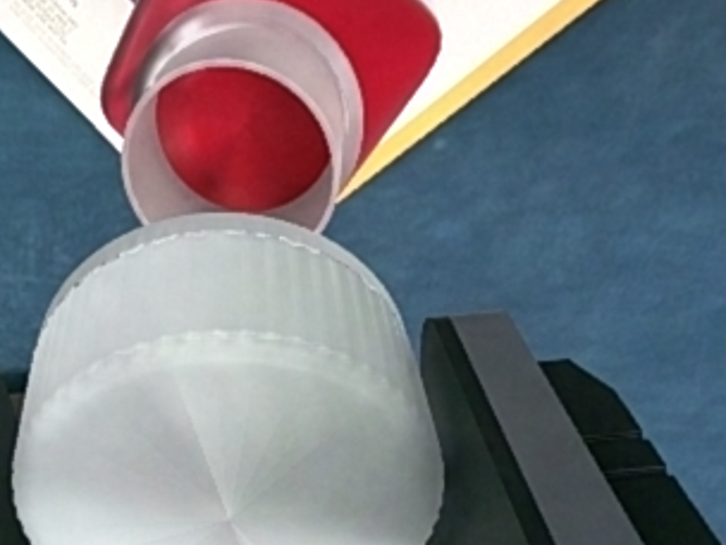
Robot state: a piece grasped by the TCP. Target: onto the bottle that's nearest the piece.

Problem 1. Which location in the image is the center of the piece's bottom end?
[223, 382]
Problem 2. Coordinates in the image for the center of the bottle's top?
[228, 176]
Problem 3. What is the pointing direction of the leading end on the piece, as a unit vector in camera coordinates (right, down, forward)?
[0.00, -0.64, 0.77]
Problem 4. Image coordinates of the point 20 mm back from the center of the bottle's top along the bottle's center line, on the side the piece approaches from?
[207, 235]
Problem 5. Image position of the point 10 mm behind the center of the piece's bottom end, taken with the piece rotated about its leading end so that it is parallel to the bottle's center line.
[208, 442]
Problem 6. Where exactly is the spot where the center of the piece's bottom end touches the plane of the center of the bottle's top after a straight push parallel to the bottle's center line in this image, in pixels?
[268, 200]
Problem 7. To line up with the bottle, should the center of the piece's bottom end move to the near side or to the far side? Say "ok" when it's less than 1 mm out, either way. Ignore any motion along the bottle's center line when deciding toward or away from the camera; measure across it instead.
Near side
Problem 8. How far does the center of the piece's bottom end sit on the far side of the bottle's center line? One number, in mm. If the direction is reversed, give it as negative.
+2
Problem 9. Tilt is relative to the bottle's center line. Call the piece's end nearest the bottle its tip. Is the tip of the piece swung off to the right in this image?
No.
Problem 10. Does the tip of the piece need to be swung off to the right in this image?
Yes.
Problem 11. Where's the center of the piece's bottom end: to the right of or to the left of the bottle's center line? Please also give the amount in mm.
7 mm right
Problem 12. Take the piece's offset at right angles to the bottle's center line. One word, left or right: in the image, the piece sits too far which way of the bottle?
right
